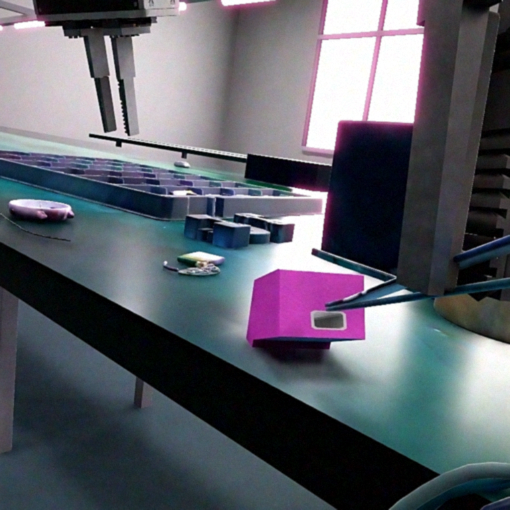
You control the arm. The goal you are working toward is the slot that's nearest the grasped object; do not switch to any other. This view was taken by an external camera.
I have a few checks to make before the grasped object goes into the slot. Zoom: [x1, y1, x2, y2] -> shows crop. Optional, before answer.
[270, 230, 410, 370]
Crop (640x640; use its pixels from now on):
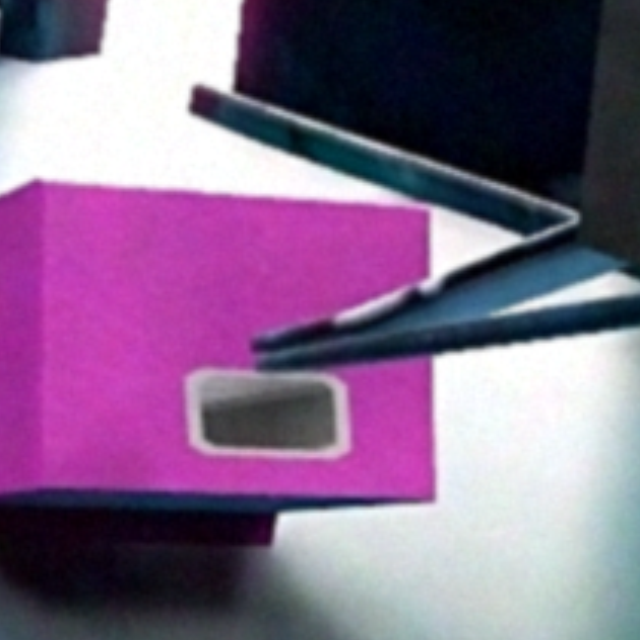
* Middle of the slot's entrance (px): (268, 413)
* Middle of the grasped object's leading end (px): (293, 352)
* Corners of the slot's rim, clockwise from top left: (199, 375), (335, 381), (336, 451), (200, 446)
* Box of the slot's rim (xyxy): [199, 375, 336, 451]
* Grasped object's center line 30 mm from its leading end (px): (511, 300)
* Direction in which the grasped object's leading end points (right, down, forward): [-0.29, 0.19, 0.94]
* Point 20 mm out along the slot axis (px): (393, 394)

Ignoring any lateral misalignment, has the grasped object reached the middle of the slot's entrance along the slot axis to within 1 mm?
No
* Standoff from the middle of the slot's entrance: 14.7 mm
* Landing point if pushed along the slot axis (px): (208, 369)
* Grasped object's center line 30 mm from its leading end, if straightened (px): (516, 305)

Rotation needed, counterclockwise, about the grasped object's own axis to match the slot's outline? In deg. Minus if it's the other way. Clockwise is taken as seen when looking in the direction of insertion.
-9

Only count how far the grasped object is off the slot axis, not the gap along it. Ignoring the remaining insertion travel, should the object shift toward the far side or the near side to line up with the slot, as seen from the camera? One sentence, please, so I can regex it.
It should shift toward the far side.

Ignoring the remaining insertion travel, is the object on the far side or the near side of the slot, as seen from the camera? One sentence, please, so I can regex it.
It is on the near side.
